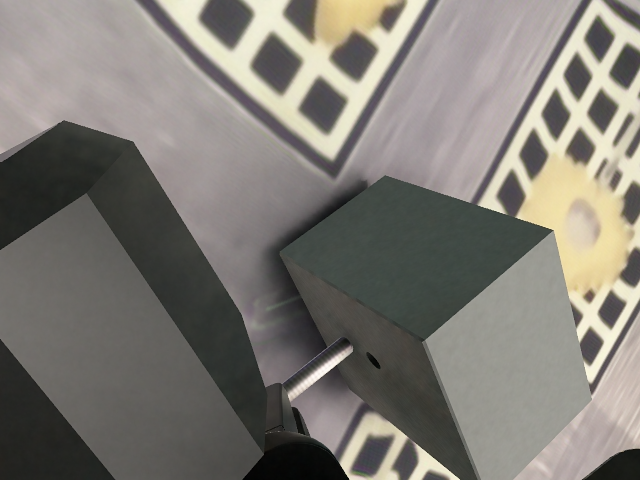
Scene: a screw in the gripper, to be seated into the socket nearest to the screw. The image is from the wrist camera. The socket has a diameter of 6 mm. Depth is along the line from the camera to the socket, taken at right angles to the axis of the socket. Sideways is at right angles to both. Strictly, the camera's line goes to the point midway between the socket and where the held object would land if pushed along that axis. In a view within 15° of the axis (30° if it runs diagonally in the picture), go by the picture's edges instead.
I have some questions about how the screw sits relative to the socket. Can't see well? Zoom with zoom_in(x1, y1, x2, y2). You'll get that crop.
zoom_in(260, 290, 390, 420)
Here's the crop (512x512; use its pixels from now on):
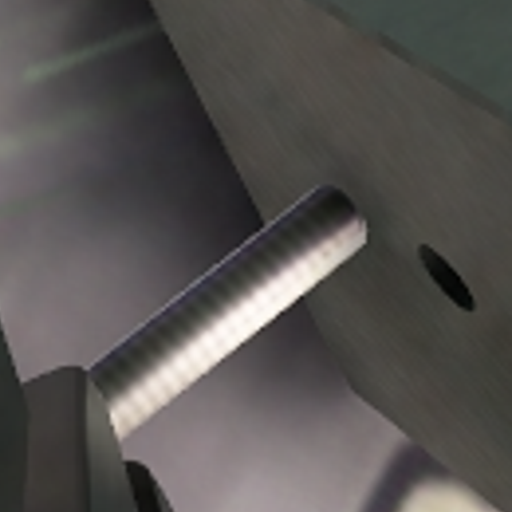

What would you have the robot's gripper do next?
Move the screw 8.3 mm down in the image and 3.7 mm closer to the camera. Then guide it straight in.
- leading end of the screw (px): (348, 208)
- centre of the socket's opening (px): (446, 278)
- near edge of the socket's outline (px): (455, 271)
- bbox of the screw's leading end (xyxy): [324, 178, 373, 238]
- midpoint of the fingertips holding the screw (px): (37, 447)
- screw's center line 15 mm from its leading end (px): (190, 334)
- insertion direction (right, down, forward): [0.77, -0.56, 0.31]
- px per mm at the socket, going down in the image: 14.1
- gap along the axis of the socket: 1.4 mm
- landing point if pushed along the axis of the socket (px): (363, 196)
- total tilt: 1°
